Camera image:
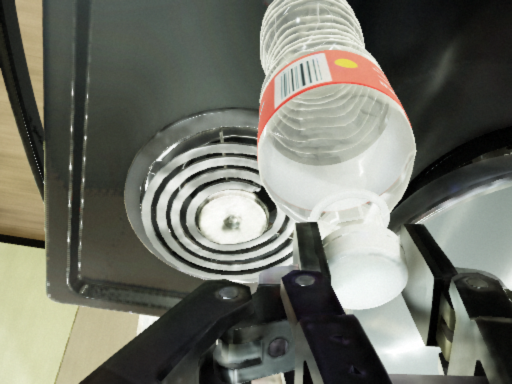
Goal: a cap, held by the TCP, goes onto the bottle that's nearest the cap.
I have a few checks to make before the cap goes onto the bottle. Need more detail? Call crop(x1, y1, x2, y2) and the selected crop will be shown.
crop(270, 150, 430, 310)
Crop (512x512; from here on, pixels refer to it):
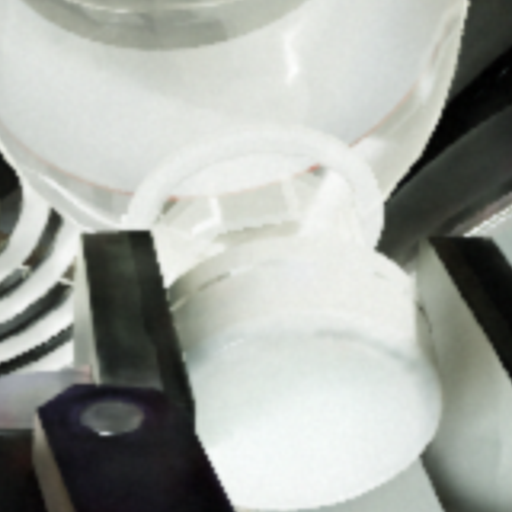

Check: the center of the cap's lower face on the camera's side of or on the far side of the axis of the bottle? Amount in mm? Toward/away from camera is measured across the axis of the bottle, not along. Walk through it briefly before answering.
Leading end at (281, 336), bottle at (266, 289)
Gap along the axis ≈ 12.4 mm
Pushed straight on, it lands at (261, 252)
Its miss has a component of 37.1 px towards the camera
Scale that way ≈ 6.69 px/mm
Offset = 37.1 / 6.69 = 5.5 mm
Answer: 5.5 mm to the camera's side

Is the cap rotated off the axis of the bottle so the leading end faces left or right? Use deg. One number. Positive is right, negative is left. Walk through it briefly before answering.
Leading end at (281, 336)
10 mm back along its center line: (297, 413)
If it were straight, that would be at (300, 412)
The difference has a component of 2.9 px left
At about 10.66 px/mm, that's 2.9 / 10.66 = 0.3 mm
Its rear end leans asin(0.3 / 10) = 2° that way, so its leading end points right
Answer: 2

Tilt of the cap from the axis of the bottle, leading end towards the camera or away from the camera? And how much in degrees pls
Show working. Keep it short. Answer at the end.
Leading end at (281, 336)
10 mm back along its center line: (297, 413)
If it were straight, that would be at (300, 412)
The difference has a component of 0.0 px towards the camera
At about 6.94 px/mm, that's 0.0 / 6.94 = 0.0 mm
Its rear end leans asin(0.0 / 10) = 0° that way
Answer: 0°
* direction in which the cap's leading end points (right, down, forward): [0.01, -0.63, 0.77]
